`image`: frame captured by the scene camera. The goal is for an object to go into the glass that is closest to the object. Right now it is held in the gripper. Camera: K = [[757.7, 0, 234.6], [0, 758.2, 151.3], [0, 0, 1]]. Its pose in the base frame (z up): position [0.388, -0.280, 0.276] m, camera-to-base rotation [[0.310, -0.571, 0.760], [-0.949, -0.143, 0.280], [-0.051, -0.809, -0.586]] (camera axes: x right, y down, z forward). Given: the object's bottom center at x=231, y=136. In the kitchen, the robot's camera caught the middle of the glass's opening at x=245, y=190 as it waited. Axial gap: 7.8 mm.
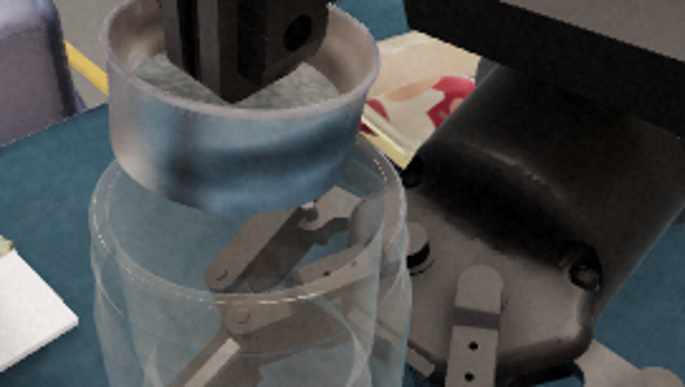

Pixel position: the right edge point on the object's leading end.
x=349, y=143

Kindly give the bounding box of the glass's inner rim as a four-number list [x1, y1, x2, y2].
[108, 115, 384, 292]

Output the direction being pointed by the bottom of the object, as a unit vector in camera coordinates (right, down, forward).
[-0.09, 0.81, 0.58]

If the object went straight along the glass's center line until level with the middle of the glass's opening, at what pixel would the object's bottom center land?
x=233, y=167

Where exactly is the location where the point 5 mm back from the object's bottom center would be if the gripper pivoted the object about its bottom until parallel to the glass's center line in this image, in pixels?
x=229, y=115

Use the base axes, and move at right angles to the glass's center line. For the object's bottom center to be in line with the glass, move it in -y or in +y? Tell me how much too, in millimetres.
-y, 5 mm

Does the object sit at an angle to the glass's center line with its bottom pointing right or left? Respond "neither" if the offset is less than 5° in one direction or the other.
Left

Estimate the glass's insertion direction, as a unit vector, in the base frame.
[0.00, 0.00, -1.00]

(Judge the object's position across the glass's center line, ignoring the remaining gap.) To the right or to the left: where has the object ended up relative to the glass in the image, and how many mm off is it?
To the left, 2 mm

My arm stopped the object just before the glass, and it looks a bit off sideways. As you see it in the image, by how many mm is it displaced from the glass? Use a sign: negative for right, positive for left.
+2 mm

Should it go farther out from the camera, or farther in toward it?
Farther in toward the camera, 8 mm.

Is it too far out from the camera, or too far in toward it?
Too far out from the camera, 8 mm.

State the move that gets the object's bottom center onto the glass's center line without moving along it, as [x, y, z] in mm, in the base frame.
[-6.4, -4.7, 0.0]

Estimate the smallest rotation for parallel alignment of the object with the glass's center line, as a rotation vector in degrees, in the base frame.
[-8, -3, 0]

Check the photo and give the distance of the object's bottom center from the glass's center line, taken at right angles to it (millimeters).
8 mm
